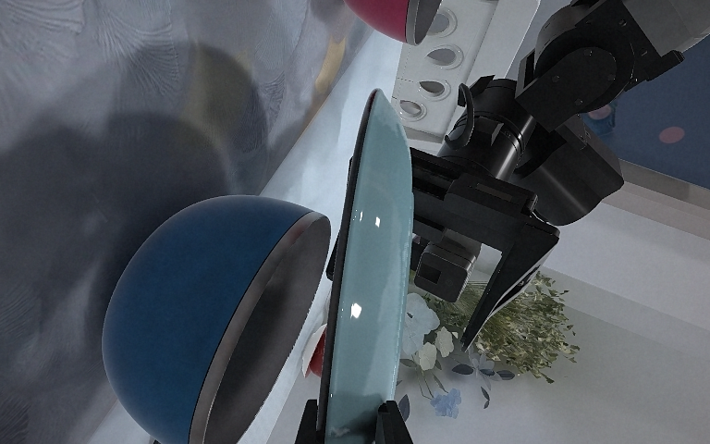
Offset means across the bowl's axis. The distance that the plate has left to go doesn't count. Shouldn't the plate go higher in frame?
No
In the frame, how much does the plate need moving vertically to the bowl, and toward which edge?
31.8 mm, toward the bottom edge
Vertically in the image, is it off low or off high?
High
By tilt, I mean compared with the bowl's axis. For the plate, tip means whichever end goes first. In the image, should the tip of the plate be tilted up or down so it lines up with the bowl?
up
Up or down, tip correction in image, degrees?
Up 15°
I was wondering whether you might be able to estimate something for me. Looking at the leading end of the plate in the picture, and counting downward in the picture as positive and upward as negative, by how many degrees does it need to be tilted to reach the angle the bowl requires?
-15°
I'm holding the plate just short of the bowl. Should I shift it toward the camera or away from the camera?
I should shift it away from the camera.
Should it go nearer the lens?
No
